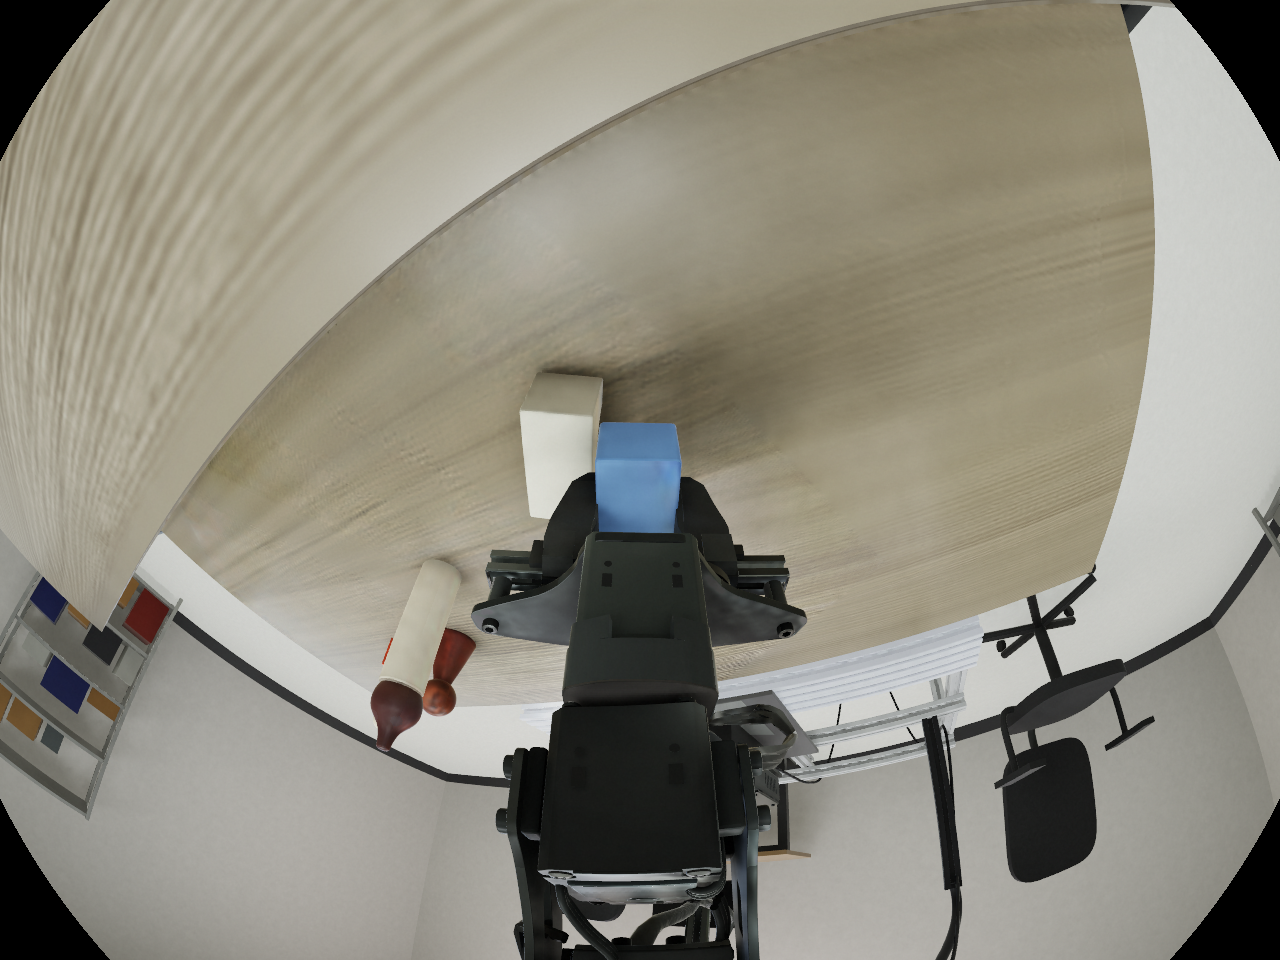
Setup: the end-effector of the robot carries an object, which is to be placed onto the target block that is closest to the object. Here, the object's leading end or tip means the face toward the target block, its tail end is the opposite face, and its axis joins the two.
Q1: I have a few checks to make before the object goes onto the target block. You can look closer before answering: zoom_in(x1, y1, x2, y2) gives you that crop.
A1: zoom_in(350, 250, 830, 730)
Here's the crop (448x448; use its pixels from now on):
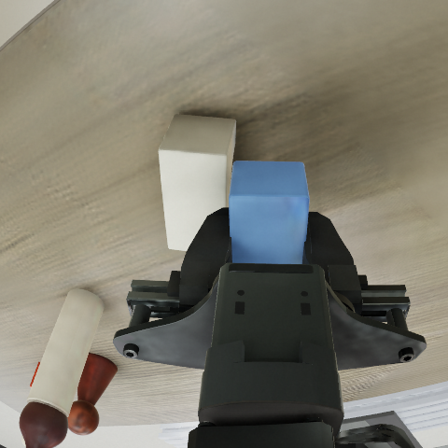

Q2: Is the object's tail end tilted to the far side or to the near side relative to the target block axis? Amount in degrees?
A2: Near side, 10 deg

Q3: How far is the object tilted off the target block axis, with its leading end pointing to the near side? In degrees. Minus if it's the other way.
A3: -10

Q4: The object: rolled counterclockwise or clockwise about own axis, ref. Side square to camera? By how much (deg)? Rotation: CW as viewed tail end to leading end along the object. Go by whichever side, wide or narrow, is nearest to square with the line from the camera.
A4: Clockwise, 1 deg

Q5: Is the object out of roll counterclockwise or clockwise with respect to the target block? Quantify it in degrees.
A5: Counterclockwise, 4 deg

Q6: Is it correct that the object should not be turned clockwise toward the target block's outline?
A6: No

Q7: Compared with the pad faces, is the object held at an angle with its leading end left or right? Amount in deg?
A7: 0 deg

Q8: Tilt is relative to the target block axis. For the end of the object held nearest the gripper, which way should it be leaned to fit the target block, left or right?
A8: left

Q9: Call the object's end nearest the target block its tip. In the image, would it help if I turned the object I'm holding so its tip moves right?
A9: Yes
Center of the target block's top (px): [193, 207]
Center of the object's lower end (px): [267, 222]
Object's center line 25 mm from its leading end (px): [267, 258]
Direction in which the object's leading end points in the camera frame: [-0.01, -0.55, 0.83]
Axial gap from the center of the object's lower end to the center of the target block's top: 6.6 mm
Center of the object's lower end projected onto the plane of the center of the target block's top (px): [268, 212]
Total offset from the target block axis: 33.8 mm
